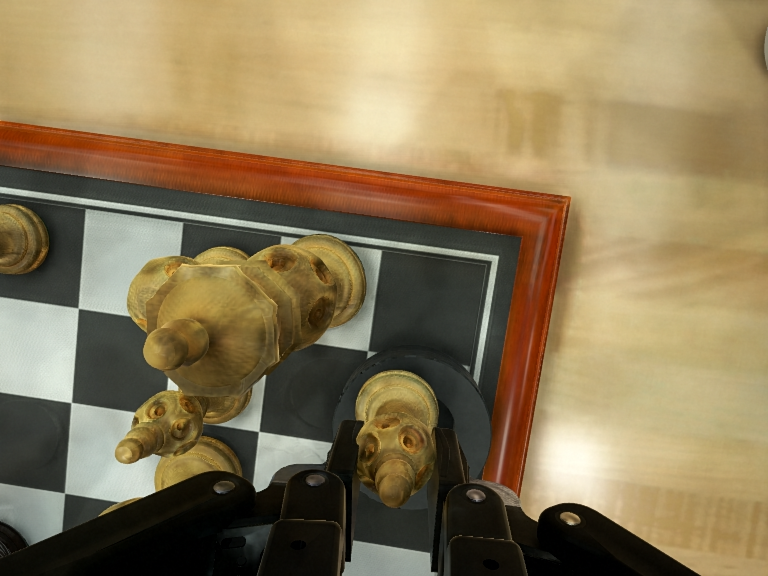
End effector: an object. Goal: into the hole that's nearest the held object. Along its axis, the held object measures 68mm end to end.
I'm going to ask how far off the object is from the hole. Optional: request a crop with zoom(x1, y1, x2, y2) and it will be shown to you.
zoom(230, 266, 540, 576)
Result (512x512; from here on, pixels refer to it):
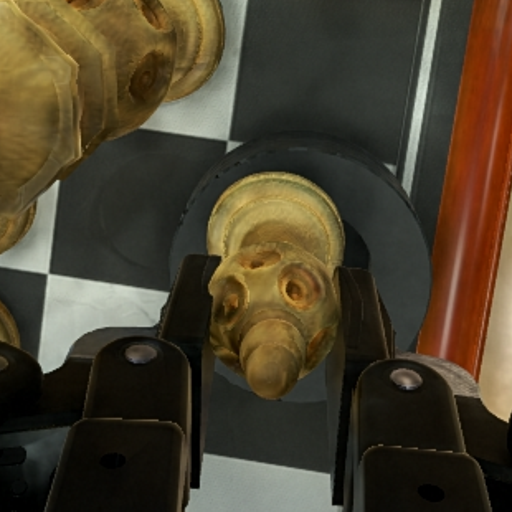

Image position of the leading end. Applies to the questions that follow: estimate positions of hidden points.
[275, 236]

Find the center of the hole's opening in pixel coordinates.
[299, 278]

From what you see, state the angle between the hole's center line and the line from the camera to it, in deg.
21°

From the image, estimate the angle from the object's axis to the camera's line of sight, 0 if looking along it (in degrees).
16°

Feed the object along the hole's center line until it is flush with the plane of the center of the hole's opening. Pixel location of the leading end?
[276, 224]

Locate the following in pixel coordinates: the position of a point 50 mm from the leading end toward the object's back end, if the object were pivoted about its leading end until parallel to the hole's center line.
[265, 343]

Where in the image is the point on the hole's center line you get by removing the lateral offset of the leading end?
[299, 292]

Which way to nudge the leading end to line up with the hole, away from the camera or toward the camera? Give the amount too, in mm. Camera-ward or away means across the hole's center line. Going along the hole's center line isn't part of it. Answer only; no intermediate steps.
away, 11.8 mm

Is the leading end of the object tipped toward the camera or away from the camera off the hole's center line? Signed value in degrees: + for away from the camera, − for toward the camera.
3
